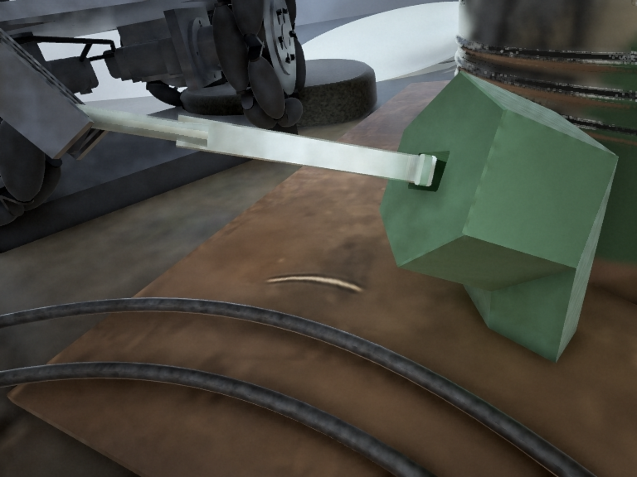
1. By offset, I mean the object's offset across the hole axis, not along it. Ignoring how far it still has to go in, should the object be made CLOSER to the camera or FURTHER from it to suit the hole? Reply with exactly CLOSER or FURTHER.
FURTHER

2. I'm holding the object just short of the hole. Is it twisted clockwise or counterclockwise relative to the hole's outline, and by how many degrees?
Clockwise, 3.3 degrees.

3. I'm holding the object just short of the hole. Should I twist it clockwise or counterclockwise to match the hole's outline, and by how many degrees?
Counterclockwise, 3.3 degrees.

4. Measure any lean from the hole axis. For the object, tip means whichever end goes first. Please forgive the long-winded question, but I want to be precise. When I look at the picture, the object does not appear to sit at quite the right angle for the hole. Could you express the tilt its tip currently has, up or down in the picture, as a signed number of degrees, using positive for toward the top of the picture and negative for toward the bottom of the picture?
+8.7°

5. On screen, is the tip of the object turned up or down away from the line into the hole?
up
